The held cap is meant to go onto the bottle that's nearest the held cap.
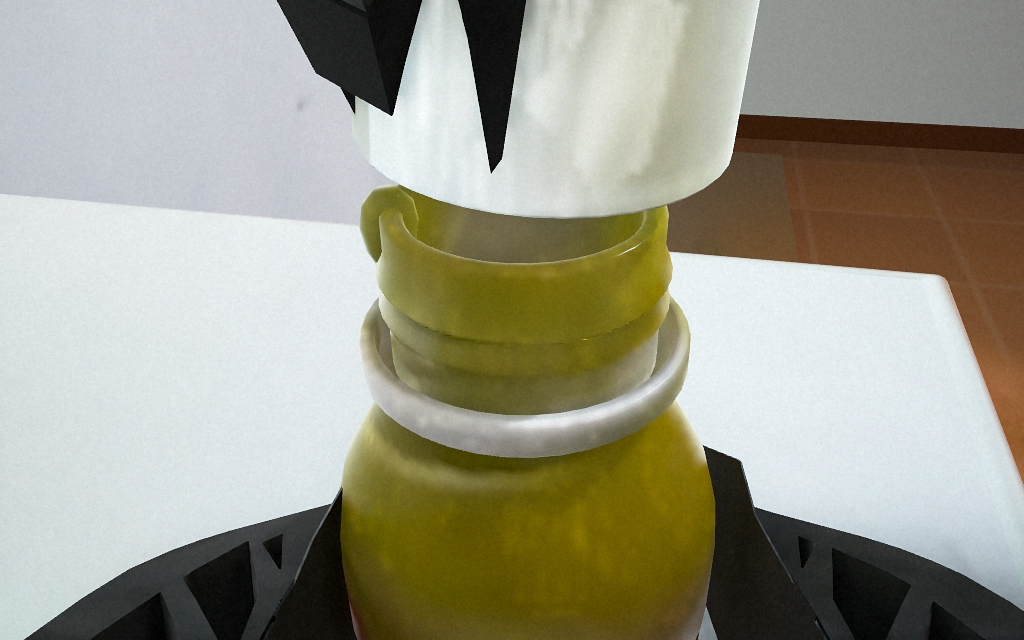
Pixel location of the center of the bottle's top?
(513, 198)
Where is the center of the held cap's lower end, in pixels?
(541, 132)
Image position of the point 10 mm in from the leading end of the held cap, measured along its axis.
(549, 10)
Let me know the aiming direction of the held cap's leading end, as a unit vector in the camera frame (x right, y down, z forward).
[-0.04, 0.83, 0.56]
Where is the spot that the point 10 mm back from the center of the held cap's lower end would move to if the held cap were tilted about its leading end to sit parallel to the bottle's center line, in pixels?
(542, 9)
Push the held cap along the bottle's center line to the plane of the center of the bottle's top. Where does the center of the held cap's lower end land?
(541, 206)
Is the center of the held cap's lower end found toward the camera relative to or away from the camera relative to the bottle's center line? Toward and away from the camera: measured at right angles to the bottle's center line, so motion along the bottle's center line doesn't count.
toward
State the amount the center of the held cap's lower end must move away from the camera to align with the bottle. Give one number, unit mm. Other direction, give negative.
1.8
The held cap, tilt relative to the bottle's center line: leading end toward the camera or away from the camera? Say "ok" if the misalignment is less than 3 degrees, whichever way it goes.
ok
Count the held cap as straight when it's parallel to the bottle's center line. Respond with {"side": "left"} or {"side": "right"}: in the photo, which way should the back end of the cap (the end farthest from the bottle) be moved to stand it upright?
{"side": "left"}
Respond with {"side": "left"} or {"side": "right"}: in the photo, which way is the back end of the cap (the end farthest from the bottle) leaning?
{"side": "right"}
